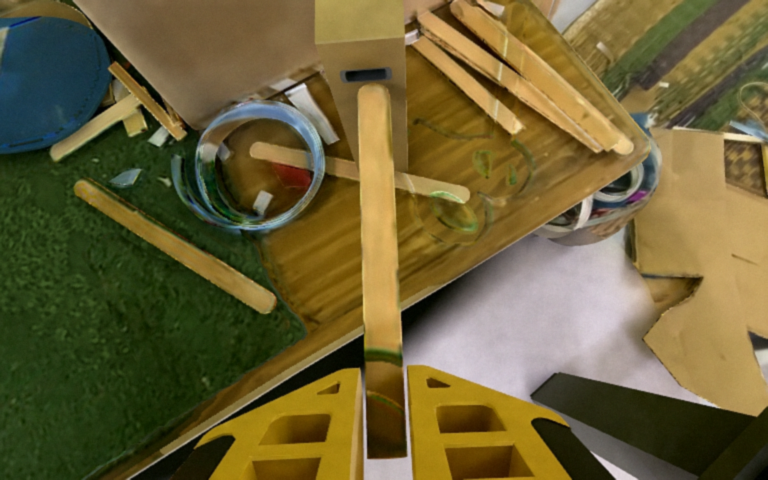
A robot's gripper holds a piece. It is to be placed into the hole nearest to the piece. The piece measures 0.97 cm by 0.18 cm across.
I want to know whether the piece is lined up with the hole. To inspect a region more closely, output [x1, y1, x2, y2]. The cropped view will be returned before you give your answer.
[300, 40, 450, 190]
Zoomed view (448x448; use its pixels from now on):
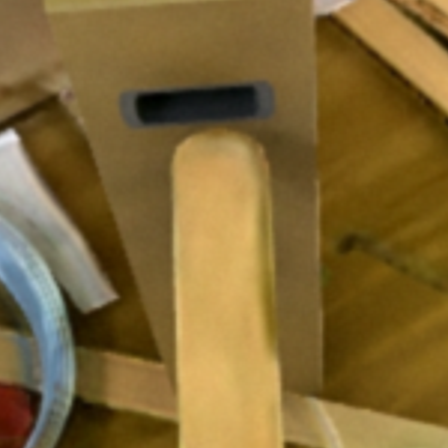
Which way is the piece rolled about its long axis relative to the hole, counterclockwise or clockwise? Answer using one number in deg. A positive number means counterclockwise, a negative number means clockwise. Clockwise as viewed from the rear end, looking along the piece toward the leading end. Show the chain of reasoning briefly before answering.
Across its leading end, its midline runs from (184, 131) to (253, 131)
Matched to the hole, that would run from (184, 134) to (253, 128)
So it's rolled about 7° clockwise
Answer: -7
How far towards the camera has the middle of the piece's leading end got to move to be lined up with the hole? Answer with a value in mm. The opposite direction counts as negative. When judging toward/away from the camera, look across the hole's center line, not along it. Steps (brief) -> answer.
Leading end at (219, 131), hole at (197, 105)
Gap along the axis ≈ 3.5 mm
Pushed straight in, it lands at (218, 101)
Its miss has a component of 3.6 px closer to the camera
Scale that way ≈ 6.49 px/mm
Offset = 3.6 / 6.49 = 0.6 mm
Answer: -0.6
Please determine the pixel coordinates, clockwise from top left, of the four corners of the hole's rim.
(131, 94), (257, 84), (260, 115), (139, 124)
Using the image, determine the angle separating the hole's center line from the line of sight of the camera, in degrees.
53
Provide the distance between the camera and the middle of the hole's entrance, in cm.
12.7 cm
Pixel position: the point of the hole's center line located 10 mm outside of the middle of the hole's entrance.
(199, 192)
